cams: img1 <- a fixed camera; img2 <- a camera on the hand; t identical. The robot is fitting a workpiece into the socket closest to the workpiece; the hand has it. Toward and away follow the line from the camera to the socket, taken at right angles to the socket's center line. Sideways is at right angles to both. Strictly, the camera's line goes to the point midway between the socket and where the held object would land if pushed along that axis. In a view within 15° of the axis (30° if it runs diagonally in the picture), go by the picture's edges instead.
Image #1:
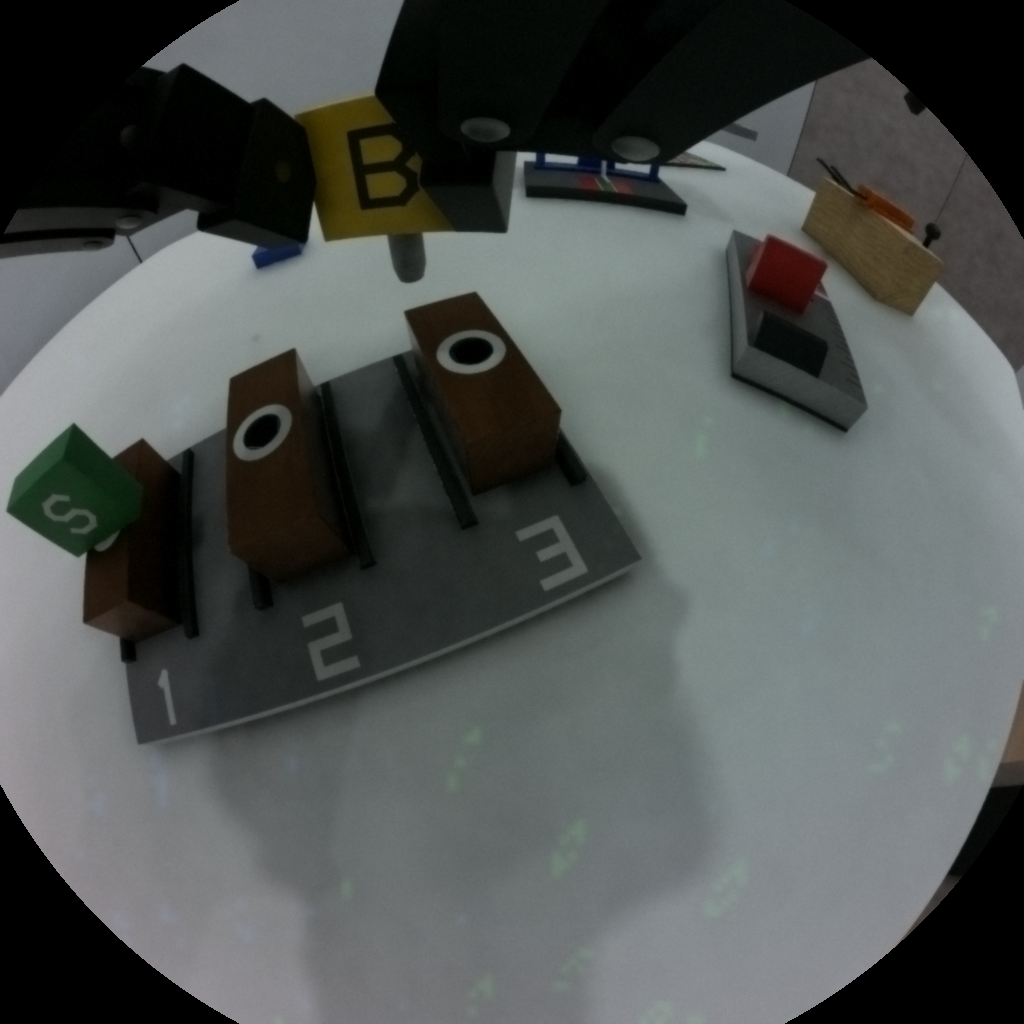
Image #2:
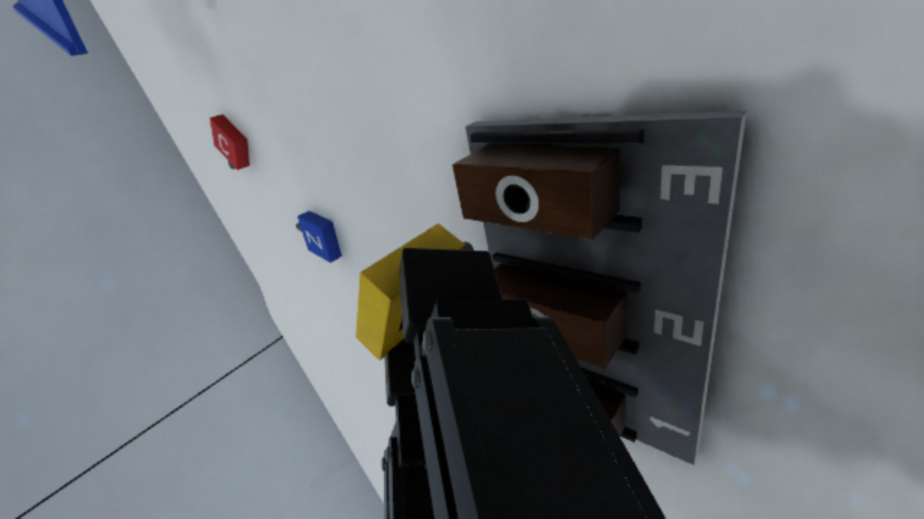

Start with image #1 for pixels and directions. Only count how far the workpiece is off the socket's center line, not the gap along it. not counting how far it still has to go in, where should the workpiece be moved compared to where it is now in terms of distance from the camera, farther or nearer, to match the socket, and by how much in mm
nearer, 4.5 mm
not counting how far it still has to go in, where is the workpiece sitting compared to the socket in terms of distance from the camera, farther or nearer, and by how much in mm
farther, 4.5 mm
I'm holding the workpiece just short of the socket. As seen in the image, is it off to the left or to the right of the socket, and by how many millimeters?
To the left, 9.3 mm
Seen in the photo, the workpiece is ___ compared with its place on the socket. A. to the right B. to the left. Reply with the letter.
B
